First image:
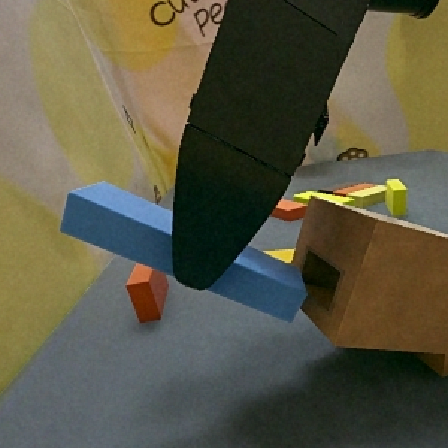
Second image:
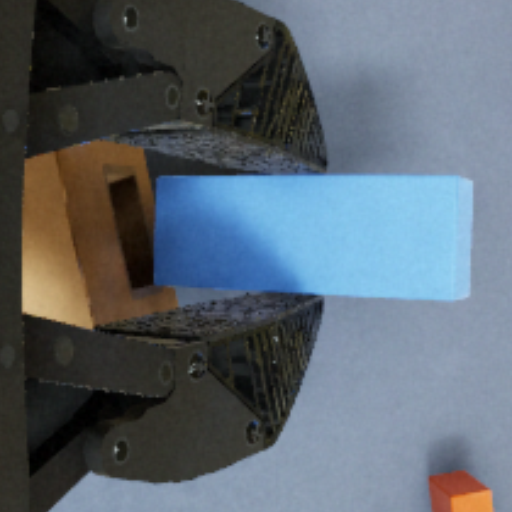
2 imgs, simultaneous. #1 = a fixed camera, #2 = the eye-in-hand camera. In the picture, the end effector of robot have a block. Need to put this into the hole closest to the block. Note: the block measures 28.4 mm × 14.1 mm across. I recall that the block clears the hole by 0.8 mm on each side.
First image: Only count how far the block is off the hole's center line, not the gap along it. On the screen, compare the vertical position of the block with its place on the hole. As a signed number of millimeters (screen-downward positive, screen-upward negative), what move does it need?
-7.6 mm
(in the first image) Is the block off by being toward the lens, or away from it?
Away from the lens, 4.9 mm.
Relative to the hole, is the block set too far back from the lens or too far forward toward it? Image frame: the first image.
Too far back from the lens, 4.9 mm.
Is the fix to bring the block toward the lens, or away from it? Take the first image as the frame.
Toward the lens, 4.9 mm.
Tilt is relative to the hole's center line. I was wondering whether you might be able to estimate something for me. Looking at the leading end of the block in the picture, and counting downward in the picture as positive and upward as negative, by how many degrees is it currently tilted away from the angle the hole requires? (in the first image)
+14°
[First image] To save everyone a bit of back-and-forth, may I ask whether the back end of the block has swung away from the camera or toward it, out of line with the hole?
Away
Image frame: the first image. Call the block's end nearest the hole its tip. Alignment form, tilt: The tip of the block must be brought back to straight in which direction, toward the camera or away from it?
The tip must be brought back 10° away from the camera.
